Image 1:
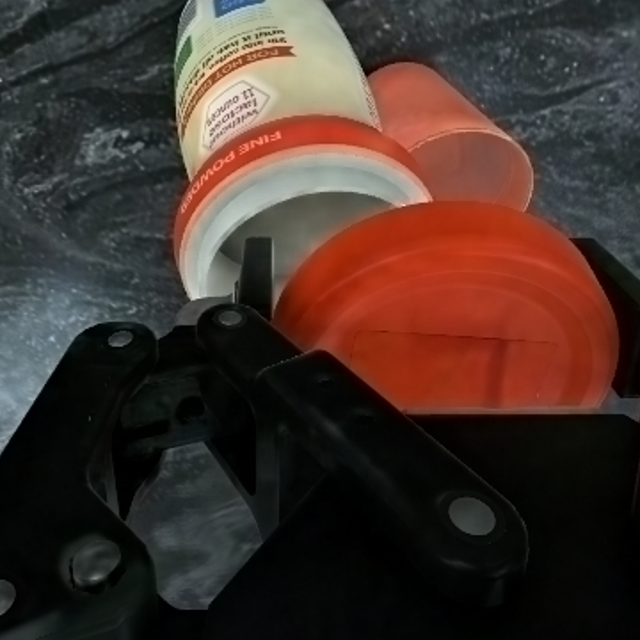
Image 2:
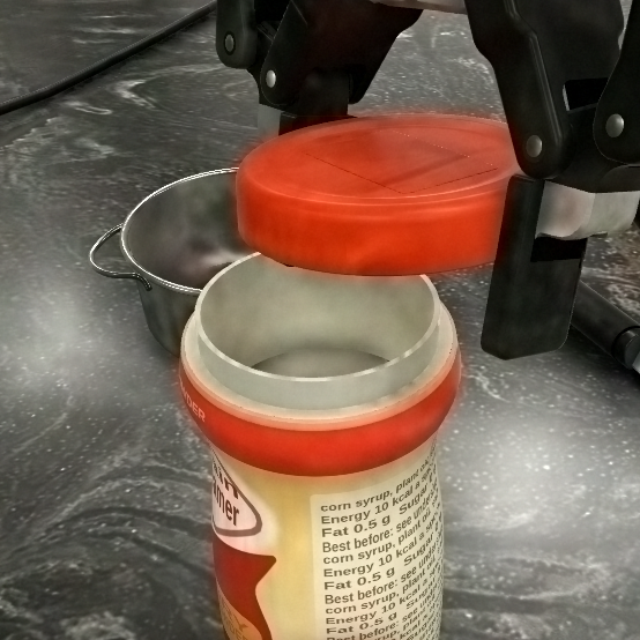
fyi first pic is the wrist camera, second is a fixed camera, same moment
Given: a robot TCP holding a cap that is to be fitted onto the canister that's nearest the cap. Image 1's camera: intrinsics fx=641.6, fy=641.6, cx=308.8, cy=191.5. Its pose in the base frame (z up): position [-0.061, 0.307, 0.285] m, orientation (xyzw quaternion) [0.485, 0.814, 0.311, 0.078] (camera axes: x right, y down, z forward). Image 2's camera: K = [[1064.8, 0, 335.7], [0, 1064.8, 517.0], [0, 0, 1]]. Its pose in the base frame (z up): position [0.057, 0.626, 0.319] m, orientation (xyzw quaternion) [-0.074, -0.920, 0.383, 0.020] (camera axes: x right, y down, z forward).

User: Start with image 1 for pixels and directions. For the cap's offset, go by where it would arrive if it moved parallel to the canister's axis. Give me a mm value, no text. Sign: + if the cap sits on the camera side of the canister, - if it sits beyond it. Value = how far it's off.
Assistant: 2.8
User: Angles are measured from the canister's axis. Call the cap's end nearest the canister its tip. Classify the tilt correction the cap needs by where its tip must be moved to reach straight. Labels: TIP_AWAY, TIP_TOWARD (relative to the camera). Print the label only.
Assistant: TIP_TOWARD
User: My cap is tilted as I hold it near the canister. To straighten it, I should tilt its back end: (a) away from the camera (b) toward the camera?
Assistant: a
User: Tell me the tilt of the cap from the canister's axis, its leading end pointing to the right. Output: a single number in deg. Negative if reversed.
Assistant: 7
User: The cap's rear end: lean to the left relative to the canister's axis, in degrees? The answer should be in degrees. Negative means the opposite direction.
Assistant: 7
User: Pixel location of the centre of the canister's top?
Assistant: [320, 283]
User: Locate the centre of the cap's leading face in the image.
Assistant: [432, 338]
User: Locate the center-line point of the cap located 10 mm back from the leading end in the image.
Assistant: [441, 371]
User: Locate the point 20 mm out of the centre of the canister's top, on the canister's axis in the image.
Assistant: [335, 340]
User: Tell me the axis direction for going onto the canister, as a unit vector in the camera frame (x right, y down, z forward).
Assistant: [-0.17, -0.58, 0.79]
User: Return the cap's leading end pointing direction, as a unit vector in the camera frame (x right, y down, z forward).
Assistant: [-0.03, -0.52, 0.86]
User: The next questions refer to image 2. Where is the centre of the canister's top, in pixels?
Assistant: [317, 304]
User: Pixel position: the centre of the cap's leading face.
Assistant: [397, 215]
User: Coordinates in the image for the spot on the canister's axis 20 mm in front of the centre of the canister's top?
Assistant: [314, 236]
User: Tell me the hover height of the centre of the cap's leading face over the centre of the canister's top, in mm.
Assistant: 30.6
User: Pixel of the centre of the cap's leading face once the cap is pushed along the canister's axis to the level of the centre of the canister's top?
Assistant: [394, 324]
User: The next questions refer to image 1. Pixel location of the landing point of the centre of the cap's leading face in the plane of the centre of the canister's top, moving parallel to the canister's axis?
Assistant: [395, 249]
